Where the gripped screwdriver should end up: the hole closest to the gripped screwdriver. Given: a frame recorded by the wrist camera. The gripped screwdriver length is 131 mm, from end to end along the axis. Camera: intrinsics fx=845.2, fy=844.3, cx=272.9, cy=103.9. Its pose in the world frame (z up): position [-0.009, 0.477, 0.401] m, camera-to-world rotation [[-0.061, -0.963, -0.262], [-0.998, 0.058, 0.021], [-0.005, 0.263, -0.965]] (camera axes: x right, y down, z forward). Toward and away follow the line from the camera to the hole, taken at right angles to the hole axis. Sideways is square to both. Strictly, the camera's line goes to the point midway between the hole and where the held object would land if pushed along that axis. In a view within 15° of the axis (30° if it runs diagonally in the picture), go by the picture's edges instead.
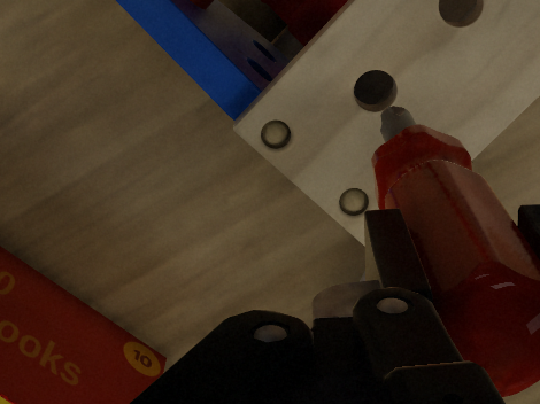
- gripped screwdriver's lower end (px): x=390, y=111
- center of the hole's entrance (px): x=375, y=91
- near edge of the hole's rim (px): x=366, y=72
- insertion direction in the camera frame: [0.00, -0.26, 0.96]
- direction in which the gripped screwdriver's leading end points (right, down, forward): [0.00, -0.28, 0.96]
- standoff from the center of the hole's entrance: 27.6 mm
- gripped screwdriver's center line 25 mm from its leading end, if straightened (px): x=401, y=135
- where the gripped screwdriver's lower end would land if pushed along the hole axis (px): x=380, y=90
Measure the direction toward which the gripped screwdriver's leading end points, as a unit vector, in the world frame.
[0.01, 0.01, -1.00]
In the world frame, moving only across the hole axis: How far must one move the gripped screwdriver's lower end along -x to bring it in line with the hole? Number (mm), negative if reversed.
0.3
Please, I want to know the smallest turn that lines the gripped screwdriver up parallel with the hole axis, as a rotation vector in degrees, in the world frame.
[0, 1, 0]
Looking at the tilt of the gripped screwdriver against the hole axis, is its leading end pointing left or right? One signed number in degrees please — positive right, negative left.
0
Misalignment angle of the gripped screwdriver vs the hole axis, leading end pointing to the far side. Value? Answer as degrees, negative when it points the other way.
-1
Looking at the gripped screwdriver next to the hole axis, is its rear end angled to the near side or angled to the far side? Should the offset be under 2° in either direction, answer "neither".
neither
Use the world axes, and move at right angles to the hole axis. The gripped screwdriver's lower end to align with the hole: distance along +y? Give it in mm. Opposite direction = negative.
1.6
